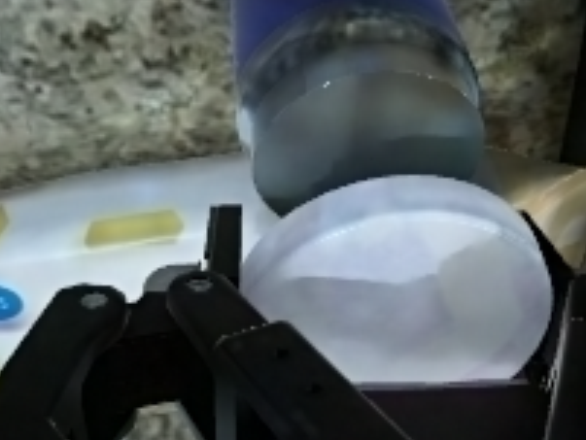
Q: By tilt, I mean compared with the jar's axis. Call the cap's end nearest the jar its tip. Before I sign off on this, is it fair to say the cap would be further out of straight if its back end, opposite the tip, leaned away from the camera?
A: No

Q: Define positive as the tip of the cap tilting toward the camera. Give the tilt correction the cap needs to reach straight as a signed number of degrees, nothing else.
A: 12

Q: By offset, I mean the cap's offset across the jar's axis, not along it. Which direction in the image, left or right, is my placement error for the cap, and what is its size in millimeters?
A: Left, 2.8 mm
